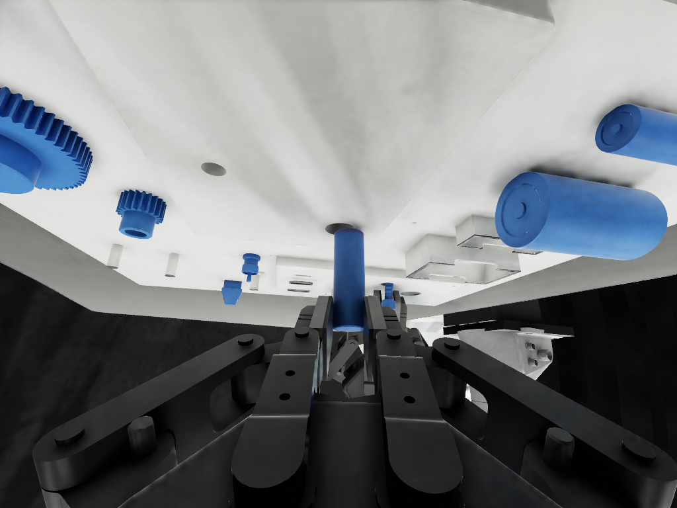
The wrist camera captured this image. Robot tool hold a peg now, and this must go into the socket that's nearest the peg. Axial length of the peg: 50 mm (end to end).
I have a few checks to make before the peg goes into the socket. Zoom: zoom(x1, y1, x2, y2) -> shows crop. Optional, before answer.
zoom(260, 150, 410, 300)
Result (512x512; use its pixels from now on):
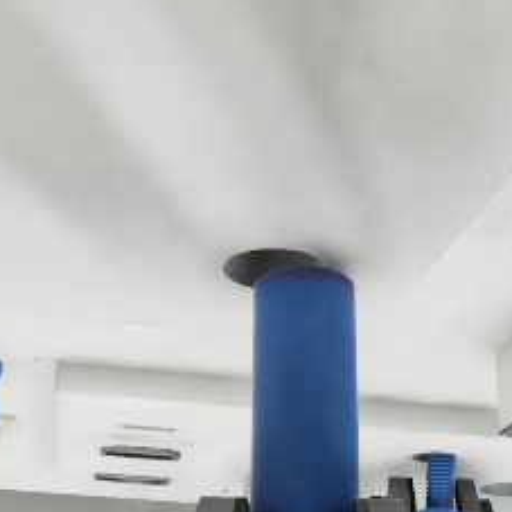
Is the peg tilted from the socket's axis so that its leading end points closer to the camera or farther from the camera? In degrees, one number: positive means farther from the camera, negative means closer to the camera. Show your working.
Leading end at (304, 286)
30 mm back along its center line: (303, 471)
If it were straight, that would be at (299, 473)
The difference has a component of 2.2 px closer to the camera
At about 1.51 px/mm, that's 2.2 / 1.51 = 1.5 mm
Its rear end leans asin(1.5 / 30) = 3° that way, so its leading end points farther from the camera
Answer: 3
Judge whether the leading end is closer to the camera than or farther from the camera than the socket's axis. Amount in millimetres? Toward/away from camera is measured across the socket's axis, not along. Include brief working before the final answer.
Leading end at (304, 286), socket at (276, 271)
Gap along the axis ≈ 2.7 mm
Pushed straight in, it lands at (304, 270)
Its miss has a component of 2.0 px closer to the camera
Scale that way ≈ 2.5 px/mm
Offset = 2.0 / 2.5 = 0.8 mm
Answer: 0.8 mm closer
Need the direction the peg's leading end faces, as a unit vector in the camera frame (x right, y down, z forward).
[0.01, -0.93, 0.37]
